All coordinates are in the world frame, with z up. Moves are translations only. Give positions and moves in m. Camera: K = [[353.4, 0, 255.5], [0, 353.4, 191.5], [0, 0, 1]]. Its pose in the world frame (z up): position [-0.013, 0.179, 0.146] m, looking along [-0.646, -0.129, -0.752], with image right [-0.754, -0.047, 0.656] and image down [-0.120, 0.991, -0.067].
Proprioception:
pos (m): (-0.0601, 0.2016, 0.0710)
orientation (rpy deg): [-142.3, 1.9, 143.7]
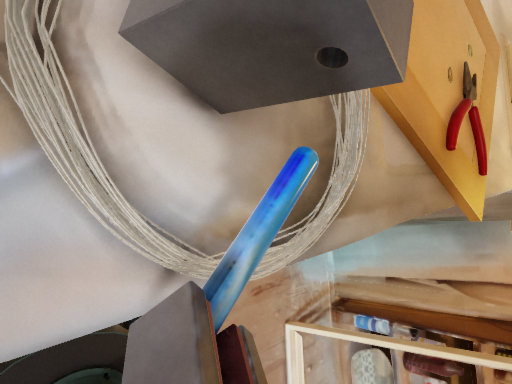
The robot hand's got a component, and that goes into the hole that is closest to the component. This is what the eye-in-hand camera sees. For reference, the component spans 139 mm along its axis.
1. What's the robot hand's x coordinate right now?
-0.0601 m

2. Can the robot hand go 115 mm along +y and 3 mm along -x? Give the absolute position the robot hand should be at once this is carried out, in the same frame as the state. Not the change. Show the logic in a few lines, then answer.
Now at (-0.0601, 0.2016, 0.0710)
Move by (-0.0030, 0.1150, 0.0000)
x: -0.0601 - 0.0030 = -0.0631
y: 0.2016 + 0.1150 = 0.3166
z: 0.0710 + 0.0000 = 0.0710
Final answer: (-0.0631, 0.3166, 0.0710)
